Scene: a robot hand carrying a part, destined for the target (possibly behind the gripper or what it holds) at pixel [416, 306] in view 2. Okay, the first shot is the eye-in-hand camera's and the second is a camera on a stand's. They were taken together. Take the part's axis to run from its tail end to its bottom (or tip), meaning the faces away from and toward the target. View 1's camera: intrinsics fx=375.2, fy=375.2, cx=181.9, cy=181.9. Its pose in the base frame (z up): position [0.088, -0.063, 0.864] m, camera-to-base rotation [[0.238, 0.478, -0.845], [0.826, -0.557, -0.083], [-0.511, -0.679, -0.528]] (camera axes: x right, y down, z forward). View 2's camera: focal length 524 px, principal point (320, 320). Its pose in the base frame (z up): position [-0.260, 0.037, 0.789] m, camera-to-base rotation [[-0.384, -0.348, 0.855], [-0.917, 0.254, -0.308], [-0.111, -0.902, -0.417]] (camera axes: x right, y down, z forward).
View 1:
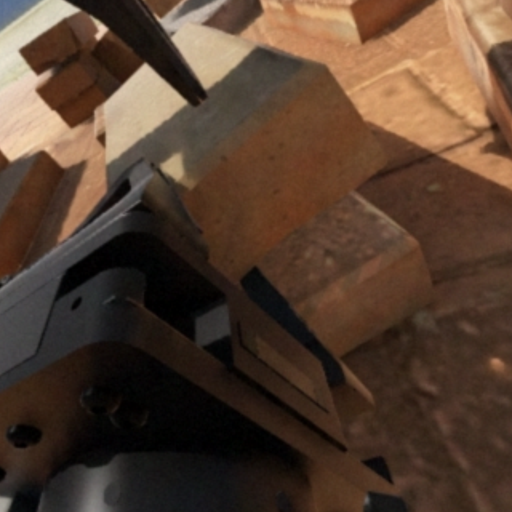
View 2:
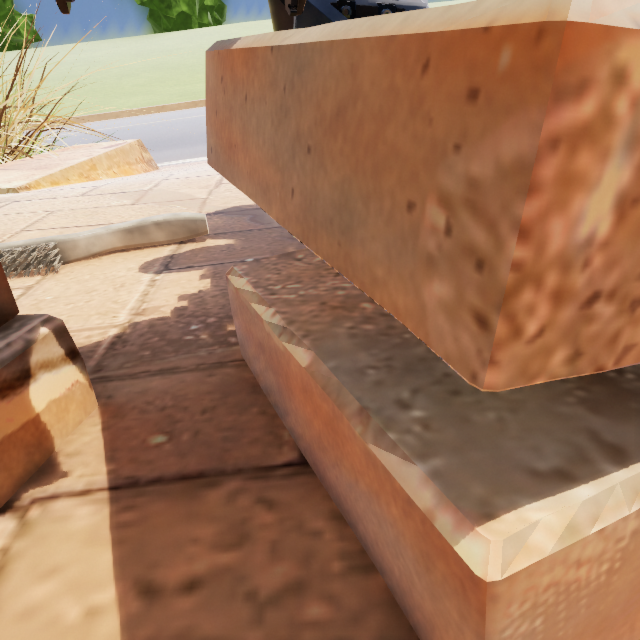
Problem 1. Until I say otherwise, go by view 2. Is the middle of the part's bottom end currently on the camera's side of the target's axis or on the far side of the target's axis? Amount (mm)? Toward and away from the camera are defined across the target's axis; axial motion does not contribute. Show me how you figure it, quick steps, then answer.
View 2: bottom at (412, 214), target at (416, 306)
View 1: bottom at (216, 150), target at (239, 188)
Let g be the gap along the axis, d the offset away from view 2's camera, and s the offset to the right in view 2
s ≈ -0.2 mm
In view 2 it looks 30.2 mm out along the axis: 0.91 g + 0.41 d = 30.2
In view 1 it looks 26.9 mm out along the axis: 0.79 g - 0.53 d + 0.29 s = 26.9
Solving: g = 33.6 mm, d = -0.8 mm
Answer: 0.8 mm to the camera's side
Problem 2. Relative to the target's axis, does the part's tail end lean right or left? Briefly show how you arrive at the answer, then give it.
Bottom at (412, 214)
50 mm back along its center line: (435, 44)
If it were straight, that would be at (405, 45)
The difference has a component of 30.4 px right
At about 3.53 px/mm, that's 30.4 / 3.53 = 8.6 mm
Its tail end leans asin(8.6 / 50) = 10° that way, so its bottom points left
Answer: Right
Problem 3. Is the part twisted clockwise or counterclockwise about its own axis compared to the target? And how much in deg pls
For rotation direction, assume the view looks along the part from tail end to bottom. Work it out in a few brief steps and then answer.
Across its bottom, its midline runs from (269, 219) to (527, 210)
Matched to the target, that would run from (270, 220) to (526, 210)
So it's rolled about 1° clockwise
Answer: 1° clockwise
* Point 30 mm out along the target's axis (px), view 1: (218, 155)
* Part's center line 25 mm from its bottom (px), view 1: (190, 122)
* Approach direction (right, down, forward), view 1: [0.51, 0.68, 0.53]
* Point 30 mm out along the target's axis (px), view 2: (413, 224)
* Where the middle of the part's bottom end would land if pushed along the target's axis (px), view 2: (415, 307)
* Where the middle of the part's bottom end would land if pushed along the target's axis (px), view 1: (240, 187)
